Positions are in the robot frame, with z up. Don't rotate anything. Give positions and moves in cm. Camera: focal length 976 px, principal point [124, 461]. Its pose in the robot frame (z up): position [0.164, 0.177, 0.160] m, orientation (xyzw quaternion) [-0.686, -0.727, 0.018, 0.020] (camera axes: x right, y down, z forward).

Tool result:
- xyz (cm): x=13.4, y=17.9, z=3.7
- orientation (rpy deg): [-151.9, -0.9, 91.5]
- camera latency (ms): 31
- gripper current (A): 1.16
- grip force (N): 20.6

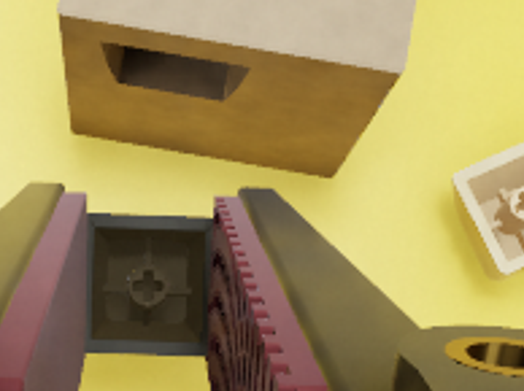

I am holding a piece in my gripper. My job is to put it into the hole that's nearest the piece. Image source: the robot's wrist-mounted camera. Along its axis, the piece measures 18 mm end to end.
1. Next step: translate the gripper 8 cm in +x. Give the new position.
x=21.4, y=17.9, z=3.7
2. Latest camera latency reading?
31 ms
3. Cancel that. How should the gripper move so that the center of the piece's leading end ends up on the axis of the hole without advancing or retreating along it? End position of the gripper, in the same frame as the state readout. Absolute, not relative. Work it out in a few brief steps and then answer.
Now at x=13.4, y=17.9, z=3.7
Move by x=0.0, y=0.0, z=-0.1
x: 13.4 + 0.0 = 13.4
y: 17.9 + 0.0 = 17.9
z: 3.7 - 0.1 = 3.6
Final answer: x=13.4, y=17.9, z=3.6
